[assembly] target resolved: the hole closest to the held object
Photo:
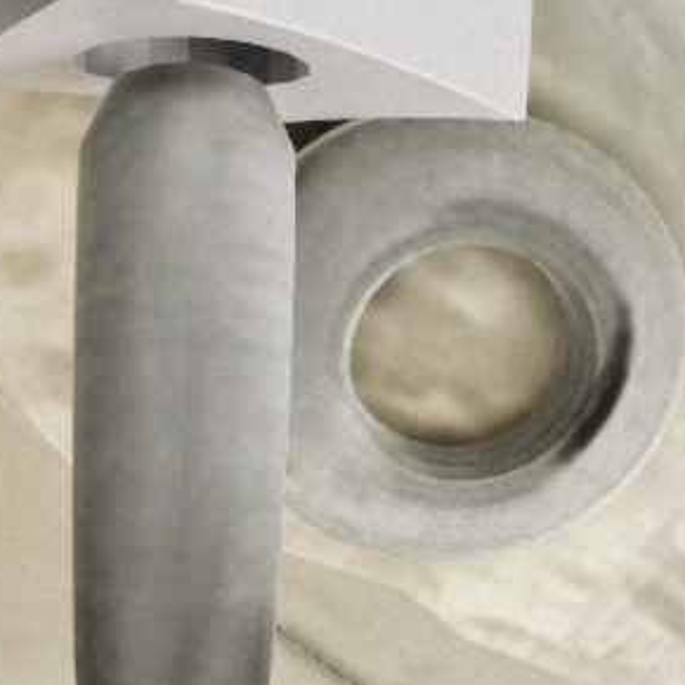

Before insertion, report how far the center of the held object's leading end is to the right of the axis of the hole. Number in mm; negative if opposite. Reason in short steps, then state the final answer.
Leading end at (188, 95), hole at (190, 64)
Gap along the axis ≈ 3.9 mm
Pushed straight in, it lands at (189, 64)
Its miss has a component of 1.7 px left
Scale that way ≈ 9.09 px/mm
Offset = 1.7 / 9.09 = 0.2 mm
=> -0.2
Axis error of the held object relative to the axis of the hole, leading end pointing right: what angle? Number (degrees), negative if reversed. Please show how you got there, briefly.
Leading end at (188, 95)
50 mm back along its center line: (178, 510)
If it were straight, that would be at (173, 488)
The difference has a component of 4.9 px right
At about 8.33 px/mm, that's 4.9 / 8.33 = 0.6 mm
Its back end leans asin(0.6 / 50) = 1° that way, so its leading end points left
=> -1
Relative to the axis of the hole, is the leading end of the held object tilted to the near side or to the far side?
Far side
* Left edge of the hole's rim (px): (71, 64)
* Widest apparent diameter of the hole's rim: 239 px
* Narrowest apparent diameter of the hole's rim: 50 px
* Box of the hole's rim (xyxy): [70, 36, 309, 86]
